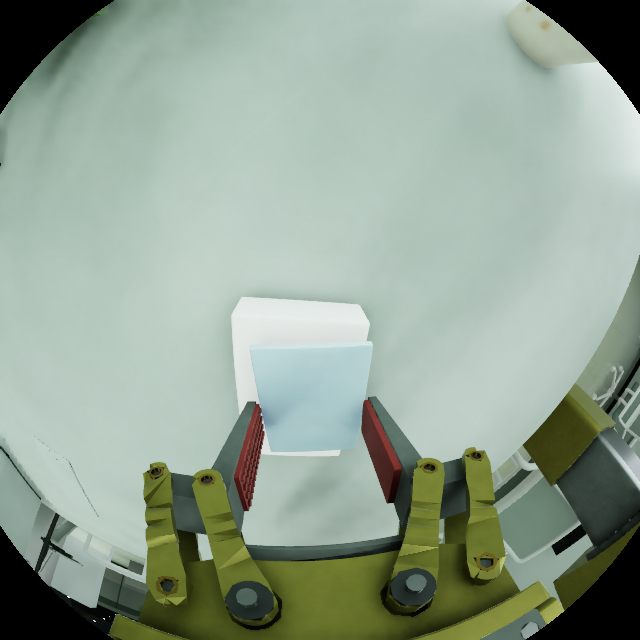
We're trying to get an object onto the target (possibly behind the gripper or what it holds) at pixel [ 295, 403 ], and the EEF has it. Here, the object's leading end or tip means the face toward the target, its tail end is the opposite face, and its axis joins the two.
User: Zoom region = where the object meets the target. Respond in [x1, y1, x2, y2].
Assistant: [170, 190, 500, 520]
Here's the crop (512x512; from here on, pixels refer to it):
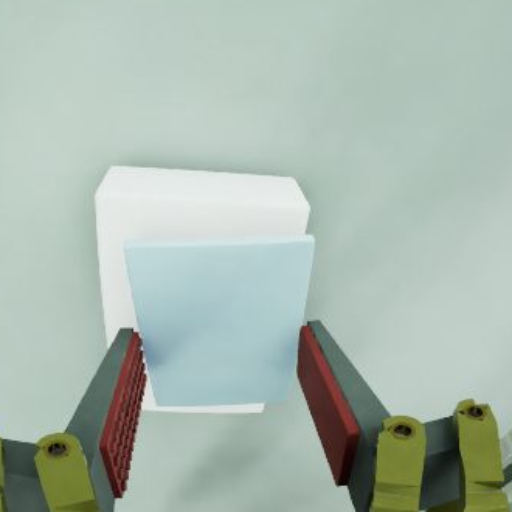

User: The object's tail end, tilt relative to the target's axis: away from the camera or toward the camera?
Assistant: away

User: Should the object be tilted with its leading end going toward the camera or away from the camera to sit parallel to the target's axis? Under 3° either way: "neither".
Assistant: away

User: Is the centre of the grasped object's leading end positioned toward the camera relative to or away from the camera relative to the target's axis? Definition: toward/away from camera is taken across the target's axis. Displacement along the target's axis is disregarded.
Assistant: toward

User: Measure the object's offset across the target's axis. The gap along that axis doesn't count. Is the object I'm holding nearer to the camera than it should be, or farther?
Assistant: It's nearer than it should be.

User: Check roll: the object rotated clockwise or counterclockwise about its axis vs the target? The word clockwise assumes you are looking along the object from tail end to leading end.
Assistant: counterclockwise

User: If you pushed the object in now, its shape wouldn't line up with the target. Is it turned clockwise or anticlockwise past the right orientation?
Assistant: It's turned anticlockwise past it.

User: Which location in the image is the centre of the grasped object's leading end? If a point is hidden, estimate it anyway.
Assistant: (220, 335)

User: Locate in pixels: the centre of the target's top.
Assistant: (194, 331)

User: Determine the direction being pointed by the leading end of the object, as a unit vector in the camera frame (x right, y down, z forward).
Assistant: [-0.07, -0.49, 0.87]

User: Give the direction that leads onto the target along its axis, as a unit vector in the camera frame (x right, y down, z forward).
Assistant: [-0.07, -0.42, 0.90]

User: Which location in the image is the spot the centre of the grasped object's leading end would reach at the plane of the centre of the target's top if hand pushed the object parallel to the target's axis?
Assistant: (220, 328)

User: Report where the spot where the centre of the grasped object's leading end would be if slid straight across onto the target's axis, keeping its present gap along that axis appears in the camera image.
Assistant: (194, 338)
